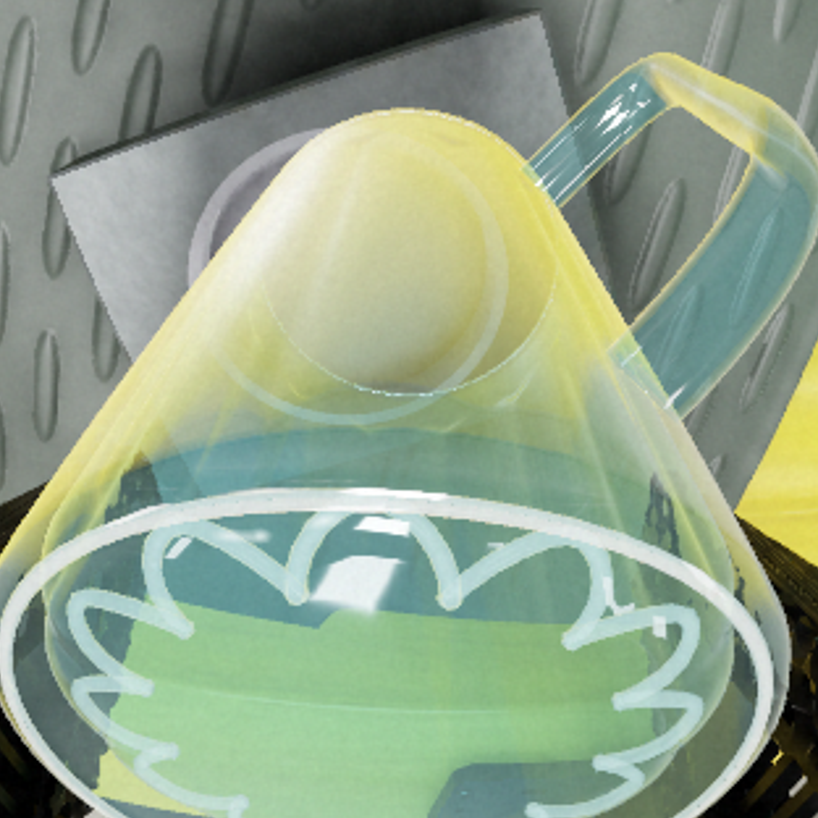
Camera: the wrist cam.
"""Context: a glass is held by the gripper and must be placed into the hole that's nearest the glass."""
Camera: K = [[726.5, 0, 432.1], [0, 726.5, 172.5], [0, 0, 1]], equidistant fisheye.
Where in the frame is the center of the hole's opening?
(348, 287)

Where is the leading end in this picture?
(407, 263)

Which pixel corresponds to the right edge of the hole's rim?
(495, 271)

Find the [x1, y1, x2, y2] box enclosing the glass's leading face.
[255, 108, 560, 397]

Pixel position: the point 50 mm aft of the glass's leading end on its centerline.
(402, 356)

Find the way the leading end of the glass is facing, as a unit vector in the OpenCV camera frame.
[-0.01, -0.22, 0.98]

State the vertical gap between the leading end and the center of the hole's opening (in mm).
7.4 mm

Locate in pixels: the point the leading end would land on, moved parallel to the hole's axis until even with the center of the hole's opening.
(405, 253)

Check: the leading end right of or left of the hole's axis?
Right

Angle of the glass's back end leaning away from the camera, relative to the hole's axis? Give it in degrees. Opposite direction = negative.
-0.8

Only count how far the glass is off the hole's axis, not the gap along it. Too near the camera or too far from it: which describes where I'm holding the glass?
Too near the camera.

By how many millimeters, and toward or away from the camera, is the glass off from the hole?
7.8 mm toward the camera.

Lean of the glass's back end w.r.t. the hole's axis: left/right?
Left

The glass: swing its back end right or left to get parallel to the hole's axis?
Right

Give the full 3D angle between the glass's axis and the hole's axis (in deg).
5.8°
